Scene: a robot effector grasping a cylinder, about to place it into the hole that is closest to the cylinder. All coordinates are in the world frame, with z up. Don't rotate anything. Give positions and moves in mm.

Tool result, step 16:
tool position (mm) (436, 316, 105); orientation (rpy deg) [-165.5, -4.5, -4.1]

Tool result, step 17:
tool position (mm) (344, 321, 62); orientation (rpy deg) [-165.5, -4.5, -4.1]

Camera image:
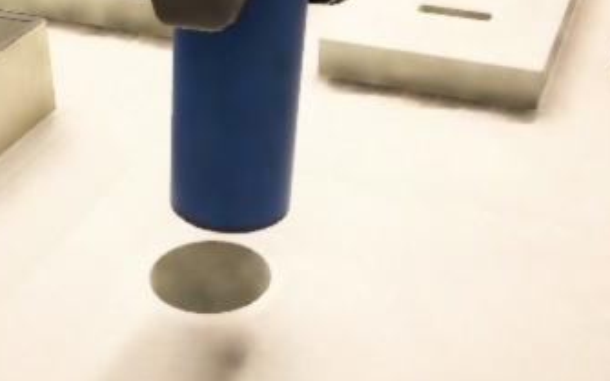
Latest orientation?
[-165.5, -4.5, -4.1]
